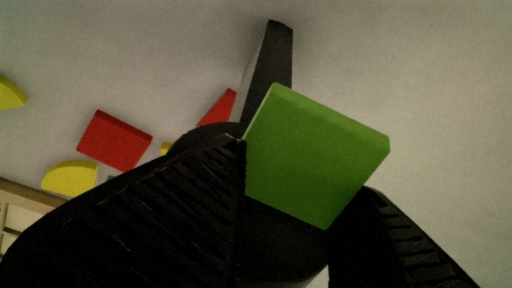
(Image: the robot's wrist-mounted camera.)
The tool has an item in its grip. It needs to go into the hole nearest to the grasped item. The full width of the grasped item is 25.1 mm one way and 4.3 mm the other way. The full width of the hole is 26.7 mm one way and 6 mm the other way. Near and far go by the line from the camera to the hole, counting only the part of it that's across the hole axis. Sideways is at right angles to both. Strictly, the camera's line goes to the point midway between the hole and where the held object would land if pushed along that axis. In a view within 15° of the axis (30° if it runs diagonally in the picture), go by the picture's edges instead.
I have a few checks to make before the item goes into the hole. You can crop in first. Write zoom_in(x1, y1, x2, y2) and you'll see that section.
zoom_in(160, 68, 380, 288)
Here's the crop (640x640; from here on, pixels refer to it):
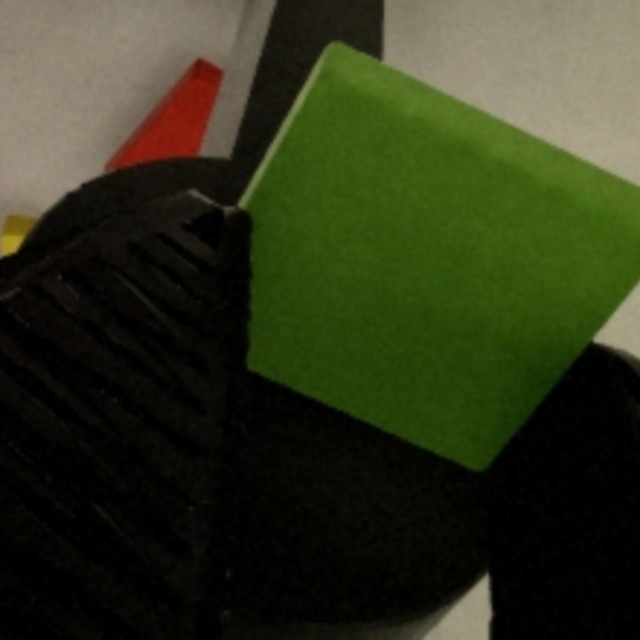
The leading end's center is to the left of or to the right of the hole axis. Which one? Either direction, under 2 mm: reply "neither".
Right
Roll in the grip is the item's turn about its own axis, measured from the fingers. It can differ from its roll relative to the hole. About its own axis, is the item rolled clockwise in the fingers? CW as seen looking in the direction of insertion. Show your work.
Across its leading end, its midline runs from [178, 318] to [483, 455]
Square in the fingers, that would run from [174, 333] to [483, 440]
So it's rolled about 7° clockwise
Answer: Yes
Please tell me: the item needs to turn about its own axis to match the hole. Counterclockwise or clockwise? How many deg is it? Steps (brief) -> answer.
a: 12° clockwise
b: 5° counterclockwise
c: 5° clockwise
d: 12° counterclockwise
Across its leading end, its midline runs from [178, 318] to [483, 455]
Matched to the hole, that would run from [175, 329] to [483, 444]
So it's rolled about 5° clockwise
Answer: b
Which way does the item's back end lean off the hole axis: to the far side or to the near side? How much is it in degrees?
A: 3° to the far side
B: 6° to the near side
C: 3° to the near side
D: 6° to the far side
D
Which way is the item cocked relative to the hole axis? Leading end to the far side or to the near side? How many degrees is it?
6° to the near side
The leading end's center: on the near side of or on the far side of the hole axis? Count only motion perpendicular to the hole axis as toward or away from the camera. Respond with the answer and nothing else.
Near side
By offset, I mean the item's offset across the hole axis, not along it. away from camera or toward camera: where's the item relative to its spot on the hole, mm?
toward camera, 5.2 mm
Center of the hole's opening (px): [280, 364]
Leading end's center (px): [333, 388]
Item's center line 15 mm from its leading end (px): [428, 248]
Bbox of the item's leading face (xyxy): [171, 299, 485, 476]
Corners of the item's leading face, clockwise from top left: [184, 299], [485, 435], [482, 476], [171, 337]
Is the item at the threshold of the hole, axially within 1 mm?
No
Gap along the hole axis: 6.8 mm
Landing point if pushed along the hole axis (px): [297, 437]
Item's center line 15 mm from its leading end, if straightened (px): [423, 261]
